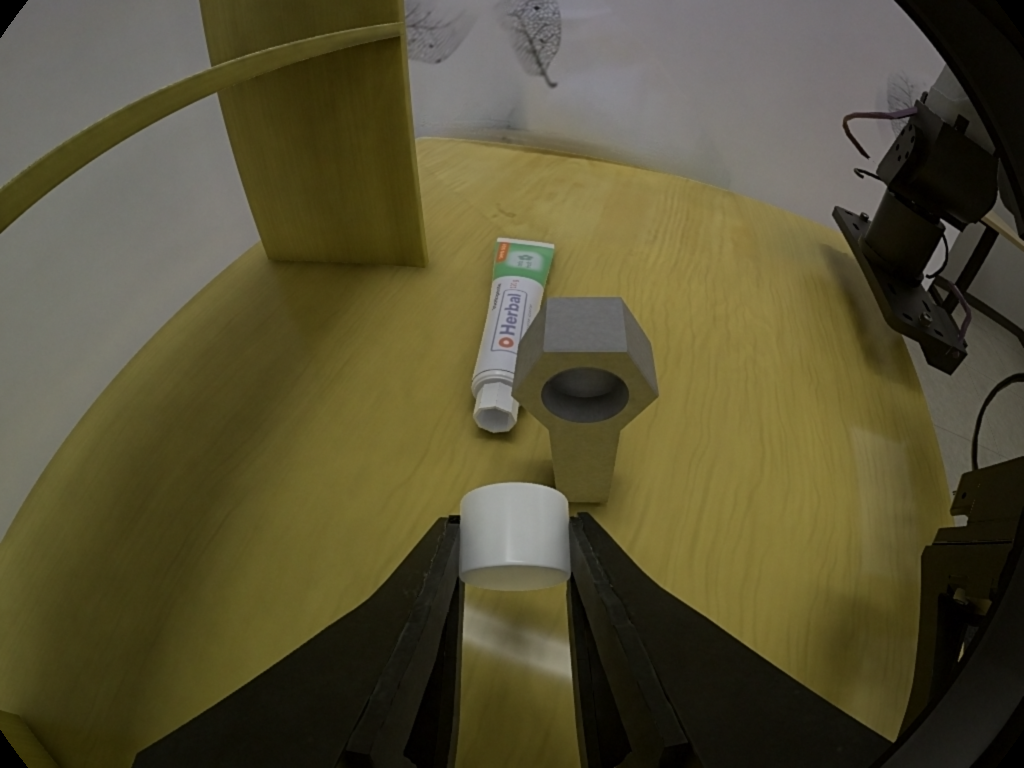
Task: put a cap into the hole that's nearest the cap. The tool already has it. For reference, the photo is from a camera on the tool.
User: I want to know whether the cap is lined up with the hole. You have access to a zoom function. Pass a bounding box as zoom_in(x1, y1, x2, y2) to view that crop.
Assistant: zoom_in(400, 330, 790, 720)
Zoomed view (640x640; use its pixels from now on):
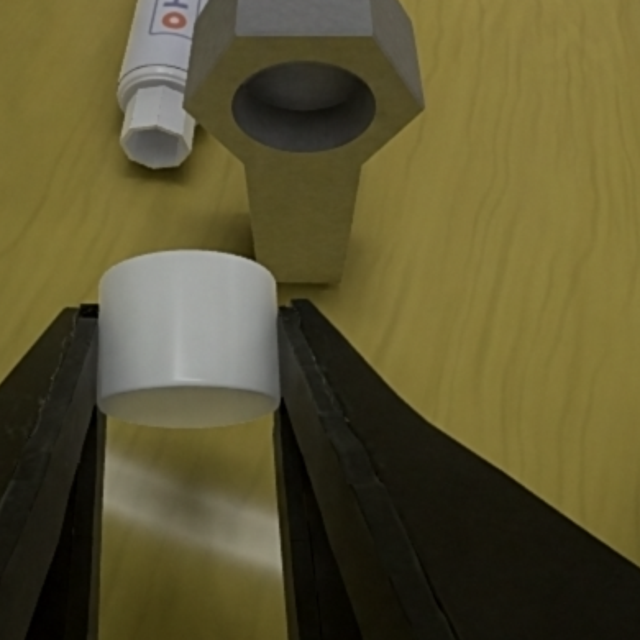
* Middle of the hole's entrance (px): (303, 110)
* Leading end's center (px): (187, 288)
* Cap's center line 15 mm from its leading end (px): (188, 387)
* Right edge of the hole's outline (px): (375, 114)
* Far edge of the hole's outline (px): (297, 152)
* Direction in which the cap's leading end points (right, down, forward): [0.00, -0.76, 0.65]
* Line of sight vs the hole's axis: 51.0°
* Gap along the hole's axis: 39.9 mm
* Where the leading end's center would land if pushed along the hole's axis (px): (211, 79)
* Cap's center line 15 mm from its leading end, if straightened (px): (175, 386)

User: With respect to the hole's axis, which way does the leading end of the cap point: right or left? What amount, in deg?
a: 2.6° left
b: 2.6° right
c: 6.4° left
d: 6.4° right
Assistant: c

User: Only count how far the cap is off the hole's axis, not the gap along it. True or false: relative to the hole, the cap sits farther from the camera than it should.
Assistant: False

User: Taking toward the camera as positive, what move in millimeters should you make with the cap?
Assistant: -7.3 mm

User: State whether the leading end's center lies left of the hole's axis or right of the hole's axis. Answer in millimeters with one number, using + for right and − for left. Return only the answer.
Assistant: -16.9

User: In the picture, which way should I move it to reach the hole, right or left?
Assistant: right
